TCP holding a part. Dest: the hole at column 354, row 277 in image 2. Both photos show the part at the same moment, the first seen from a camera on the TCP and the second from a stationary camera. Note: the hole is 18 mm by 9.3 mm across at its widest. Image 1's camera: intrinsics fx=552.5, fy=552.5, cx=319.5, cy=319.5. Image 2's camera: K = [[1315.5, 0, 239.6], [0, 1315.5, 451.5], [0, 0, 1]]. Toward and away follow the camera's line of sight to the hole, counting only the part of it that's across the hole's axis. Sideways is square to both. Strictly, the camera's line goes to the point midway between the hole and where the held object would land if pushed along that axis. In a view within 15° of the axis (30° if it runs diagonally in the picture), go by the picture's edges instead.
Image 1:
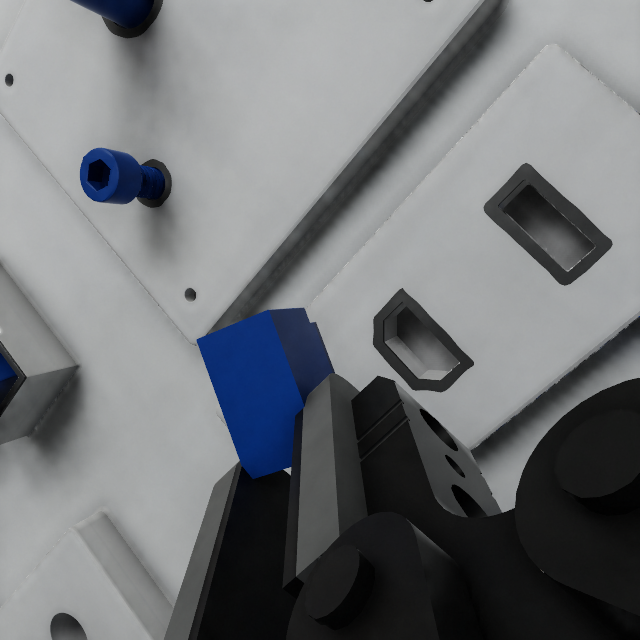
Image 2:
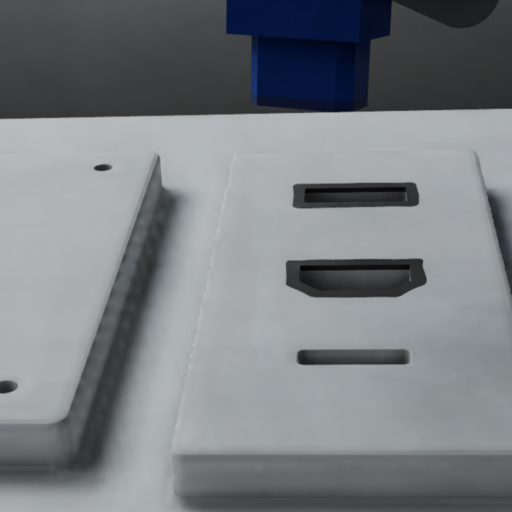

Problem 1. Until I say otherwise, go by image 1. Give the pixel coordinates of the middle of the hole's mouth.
(414, 346)
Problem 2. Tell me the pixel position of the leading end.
(312, 371)
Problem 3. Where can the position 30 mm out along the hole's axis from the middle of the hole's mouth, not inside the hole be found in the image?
(370, 373)
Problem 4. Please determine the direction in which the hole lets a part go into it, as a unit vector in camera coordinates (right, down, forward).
[0.41, -0.12, 0.90]
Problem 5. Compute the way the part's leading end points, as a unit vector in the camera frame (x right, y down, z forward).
[0.28, -0.04, 0.96]
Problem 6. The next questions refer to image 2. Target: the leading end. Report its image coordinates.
(306, 105)
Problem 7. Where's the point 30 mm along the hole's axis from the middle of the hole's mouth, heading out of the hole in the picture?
(354, 98)
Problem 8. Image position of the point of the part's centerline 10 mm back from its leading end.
(308, 35)
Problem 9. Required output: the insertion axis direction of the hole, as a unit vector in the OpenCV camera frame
[0.04, 0.85, 0.53]
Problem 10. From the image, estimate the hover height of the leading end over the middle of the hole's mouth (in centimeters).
3.15 cm
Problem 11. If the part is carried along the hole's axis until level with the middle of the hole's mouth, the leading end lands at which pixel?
(309, 297)
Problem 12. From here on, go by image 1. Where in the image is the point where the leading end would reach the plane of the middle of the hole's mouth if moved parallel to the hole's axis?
(370, 344)
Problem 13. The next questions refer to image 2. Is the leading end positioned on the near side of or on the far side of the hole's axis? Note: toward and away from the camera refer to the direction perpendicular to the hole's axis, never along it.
near side
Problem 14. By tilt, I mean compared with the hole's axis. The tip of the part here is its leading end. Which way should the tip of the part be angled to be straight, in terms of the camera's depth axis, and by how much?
Away from the camera, 9.1°
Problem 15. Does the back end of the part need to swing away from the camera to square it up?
No
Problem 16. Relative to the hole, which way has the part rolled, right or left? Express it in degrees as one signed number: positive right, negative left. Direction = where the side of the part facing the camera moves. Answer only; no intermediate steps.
-22.4
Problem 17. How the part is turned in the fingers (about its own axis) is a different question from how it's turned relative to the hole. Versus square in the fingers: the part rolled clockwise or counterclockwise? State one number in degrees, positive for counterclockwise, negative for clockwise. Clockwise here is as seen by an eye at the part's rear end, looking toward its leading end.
-22.6
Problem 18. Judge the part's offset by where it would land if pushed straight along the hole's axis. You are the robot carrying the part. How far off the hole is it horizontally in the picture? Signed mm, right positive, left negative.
-7.4 mm
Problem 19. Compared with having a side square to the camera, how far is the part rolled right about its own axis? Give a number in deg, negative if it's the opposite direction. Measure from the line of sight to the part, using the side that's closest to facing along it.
-23.9
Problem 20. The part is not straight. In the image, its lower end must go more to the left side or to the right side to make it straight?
right
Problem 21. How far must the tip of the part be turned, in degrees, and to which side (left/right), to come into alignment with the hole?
2.6 degrees, right
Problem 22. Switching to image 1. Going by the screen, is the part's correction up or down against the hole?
The correction is down on the screen.
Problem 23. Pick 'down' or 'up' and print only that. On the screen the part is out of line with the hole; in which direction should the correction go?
down
